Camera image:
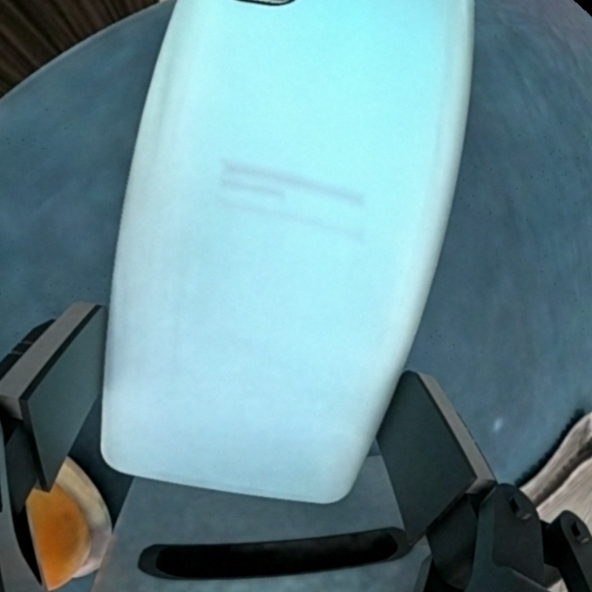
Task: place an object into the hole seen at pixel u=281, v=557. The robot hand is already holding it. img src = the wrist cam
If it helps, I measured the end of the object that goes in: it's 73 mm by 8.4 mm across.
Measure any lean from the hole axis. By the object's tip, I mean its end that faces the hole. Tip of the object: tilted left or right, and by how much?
Left by 13°
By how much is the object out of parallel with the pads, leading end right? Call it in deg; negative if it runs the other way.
1
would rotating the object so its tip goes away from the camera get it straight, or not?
no
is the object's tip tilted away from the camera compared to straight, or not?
yes
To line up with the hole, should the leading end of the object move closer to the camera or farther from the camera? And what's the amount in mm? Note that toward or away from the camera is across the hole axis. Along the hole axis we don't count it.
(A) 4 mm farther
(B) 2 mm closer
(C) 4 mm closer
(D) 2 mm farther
C
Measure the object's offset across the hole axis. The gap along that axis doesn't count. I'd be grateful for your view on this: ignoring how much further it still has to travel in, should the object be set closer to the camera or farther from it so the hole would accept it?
closer
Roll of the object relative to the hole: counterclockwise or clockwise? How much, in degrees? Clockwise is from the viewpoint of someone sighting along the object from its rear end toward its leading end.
1 degree clockwise
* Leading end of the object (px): [227, 488]
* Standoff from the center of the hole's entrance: 25 mm
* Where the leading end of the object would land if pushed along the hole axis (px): [230, 549]
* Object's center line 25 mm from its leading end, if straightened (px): [222, 407]
